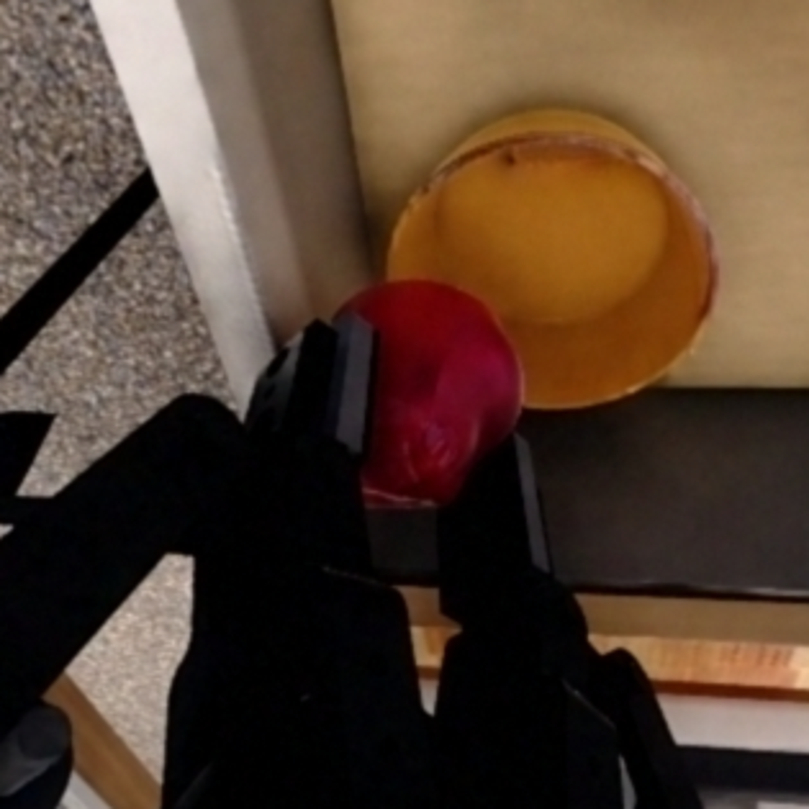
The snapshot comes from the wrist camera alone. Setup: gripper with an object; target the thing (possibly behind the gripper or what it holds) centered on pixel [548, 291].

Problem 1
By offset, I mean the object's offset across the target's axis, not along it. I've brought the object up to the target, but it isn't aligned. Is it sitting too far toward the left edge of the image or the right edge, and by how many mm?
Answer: The left edge, 28.8 mm
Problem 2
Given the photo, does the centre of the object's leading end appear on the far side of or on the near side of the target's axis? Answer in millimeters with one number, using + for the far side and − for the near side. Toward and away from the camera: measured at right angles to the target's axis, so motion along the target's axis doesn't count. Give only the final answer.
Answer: 4.2
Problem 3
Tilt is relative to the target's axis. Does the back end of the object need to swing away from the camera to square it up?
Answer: Yes
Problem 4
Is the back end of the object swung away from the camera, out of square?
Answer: No
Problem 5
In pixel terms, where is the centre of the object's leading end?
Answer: [419, 358]
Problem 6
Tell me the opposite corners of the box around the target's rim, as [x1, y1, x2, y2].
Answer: [395, 141, 710, 403]
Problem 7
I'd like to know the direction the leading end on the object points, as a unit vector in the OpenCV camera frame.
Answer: [0.11, -0.57, 0.82]
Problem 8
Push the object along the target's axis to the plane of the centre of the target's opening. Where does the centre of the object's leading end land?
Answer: [434, 291]
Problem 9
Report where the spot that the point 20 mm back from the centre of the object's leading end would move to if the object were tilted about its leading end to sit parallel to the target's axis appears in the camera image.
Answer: [405, 419]
